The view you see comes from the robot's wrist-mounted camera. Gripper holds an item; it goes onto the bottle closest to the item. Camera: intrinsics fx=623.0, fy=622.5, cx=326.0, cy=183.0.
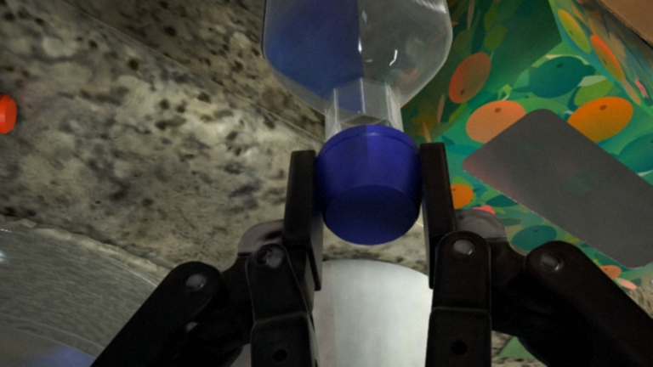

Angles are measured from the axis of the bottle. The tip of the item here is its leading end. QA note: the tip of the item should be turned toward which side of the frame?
Left
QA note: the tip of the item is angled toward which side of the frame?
Right
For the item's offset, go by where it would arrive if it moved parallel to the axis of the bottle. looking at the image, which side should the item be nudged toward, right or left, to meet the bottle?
left
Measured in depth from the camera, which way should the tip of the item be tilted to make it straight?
Toward the camera
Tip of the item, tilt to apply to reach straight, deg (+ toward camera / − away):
4°
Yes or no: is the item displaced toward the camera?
Yes
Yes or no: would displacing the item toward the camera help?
No
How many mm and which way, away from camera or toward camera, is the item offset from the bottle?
10.1 mm toward the camera.
